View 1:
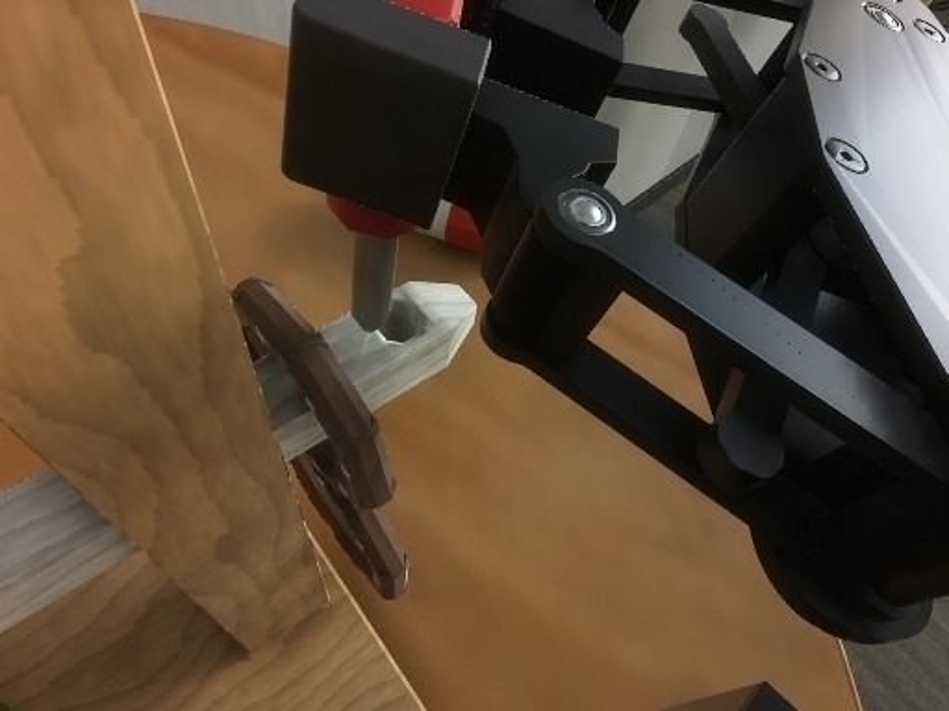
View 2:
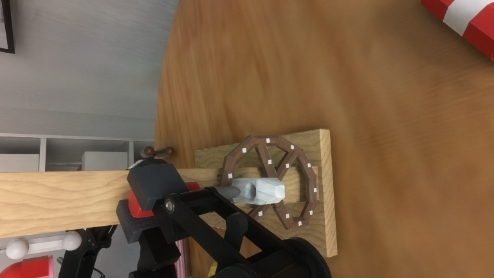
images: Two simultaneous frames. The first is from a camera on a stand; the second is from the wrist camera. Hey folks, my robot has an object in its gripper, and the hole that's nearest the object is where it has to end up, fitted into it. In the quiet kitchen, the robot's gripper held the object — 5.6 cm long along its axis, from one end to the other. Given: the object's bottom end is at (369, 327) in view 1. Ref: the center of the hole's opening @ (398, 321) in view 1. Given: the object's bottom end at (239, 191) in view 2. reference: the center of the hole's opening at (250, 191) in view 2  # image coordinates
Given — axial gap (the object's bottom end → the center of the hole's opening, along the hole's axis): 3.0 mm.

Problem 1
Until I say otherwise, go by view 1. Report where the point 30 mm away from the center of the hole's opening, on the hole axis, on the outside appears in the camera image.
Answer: (400, 194)

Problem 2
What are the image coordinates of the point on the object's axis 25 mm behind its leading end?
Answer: (378, 216)

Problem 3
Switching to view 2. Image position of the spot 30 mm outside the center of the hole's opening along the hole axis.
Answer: (198, 195)

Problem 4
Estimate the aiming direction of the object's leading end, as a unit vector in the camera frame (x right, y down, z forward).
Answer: [0.76, 0.04, 0.65]

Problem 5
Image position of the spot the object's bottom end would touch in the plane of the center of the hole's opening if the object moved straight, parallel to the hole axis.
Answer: (244, 191)

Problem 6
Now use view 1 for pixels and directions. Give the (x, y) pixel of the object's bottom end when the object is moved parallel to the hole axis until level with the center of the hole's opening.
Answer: (370, 337)

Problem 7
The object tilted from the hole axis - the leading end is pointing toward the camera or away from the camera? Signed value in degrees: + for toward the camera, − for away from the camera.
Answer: +3

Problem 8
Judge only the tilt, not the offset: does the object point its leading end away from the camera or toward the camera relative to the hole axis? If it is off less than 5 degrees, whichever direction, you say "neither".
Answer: neither

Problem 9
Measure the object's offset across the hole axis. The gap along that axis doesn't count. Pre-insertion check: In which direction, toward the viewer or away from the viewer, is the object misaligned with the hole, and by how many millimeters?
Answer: Toward the viewer, 3.3 mm

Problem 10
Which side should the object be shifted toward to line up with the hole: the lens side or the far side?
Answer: the far side

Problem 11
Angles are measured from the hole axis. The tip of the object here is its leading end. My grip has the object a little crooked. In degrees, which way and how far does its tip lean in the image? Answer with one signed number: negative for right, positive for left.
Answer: 4°

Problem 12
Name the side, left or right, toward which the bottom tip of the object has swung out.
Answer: left

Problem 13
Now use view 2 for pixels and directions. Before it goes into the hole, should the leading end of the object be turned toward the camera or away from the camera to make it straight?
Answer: toward

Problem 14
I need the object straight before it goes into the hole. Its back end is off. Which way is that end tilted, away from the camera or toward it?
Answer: Toward the camera.

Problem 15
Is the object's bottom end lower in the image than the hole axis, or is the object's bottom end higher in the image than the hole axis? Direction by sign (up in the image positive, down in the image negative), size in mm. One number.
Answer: +0.4

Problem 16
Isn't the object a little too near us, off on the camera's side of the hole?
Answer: No

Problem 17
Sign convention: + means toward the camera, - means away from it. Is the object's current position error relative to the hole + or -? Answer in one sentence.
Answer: The error is -.
